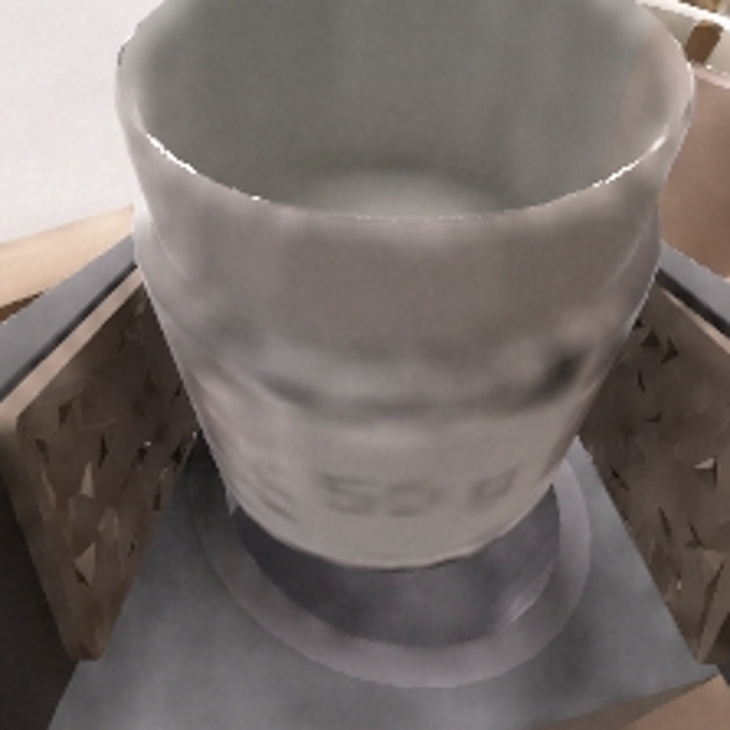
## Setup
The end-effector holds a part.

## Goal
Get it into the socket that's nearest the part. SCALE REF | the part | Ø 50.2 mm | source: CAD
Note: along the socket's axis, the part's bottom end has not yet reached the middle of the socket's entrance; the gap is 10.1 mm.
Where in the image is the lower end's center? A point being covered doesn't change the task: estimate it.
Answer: [385, 408]

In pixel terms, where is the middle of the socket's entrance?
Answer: [398, 475]

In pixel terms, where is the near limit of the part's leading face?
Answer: [324, 567]

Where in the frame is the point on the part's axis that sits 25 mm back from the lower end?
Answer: [390, 282]

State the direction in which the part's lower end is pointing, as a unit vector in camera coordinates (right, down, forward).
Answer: [0.01, 0.58, 0.81]

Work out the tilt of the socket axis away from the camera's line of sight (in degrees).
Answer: 39

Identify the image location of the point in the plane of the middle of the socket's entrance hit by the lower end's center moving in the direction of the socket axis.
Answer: [370, 450]

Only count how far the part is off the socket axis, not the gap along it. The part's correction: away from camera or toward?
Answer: Toward the camera.

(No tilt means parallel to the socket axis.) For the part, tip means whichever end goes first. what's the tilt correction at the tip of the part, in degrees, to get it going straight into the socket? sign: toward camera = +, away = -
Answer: +11°

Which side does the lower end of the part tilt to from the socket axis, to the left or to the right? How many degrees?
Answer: 10 degrees right

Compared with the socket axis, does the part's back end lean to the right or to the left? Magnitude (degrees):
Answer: 10 degrees left

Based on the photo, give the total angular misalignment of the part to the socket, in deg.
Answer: 15

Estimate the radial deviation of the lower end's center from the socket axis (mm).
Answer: 6.2
